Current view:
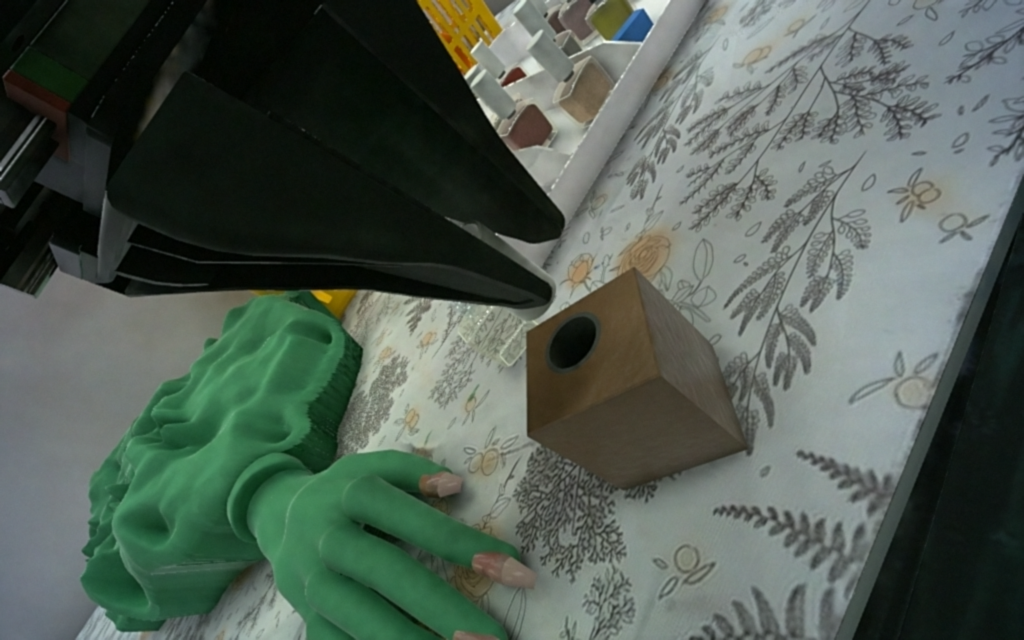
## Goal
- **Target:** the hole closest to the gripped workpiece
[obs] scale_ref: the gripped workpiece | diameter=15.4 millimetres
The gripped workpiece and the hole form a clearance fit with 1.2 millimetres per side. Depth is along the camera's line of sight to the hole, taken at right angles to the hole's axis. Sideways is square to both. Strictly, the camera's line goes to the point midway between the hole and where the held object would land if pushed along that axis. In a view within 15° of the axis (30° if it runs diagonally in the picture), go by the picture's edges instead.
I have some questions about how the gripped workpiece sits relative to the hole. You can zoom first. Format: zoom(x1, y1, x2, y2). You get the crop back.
zoom(500, 270, 640, 410)
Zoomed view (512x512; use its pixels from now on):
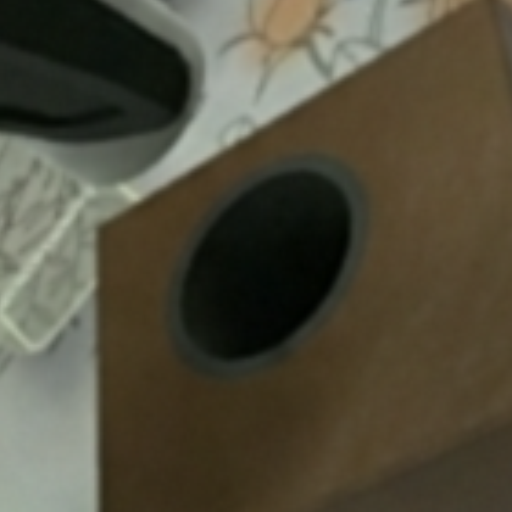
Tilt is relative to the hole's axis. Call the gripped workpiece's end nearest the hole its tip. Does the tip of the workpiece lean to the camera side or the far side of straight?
It leans to the far side, by 6°.
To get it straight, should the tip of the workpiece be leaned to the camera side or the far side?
Lean it 6° to the camera side.
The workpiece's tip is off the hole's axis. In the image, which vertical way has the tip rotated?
Up
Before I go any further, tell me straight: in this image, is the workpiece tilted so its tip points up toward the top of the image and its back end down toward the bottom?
Yes
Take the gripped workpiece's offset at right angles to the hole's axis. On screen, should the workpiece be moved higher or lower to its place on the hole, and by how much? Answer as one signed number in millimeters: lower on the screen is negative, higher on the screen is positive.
-4 mm
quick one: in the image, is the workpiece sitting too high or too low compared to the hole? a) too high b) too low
a
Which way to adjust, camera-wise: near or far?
Near.
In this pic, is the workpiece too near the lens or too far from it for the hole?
Too far
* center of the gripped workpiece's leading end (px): (135, 104)
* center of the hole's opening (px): (263, 263)
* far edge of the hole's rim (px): (212, 222)
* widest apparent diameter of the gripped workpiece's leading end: 192 px
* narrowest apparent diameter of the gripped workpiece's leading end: 119 px
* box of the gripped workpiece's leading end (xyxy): [64, 20, 211, 191]
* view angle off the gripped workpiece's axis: 52°
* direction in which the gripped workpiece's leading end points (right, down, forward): [0.68, 0.42, 0.61]
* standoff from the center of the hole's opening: 16 mm
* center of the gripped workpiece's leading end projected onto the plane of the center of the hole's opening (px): (258, 202)
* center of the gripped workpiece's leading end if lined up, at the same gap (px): (136, 165)
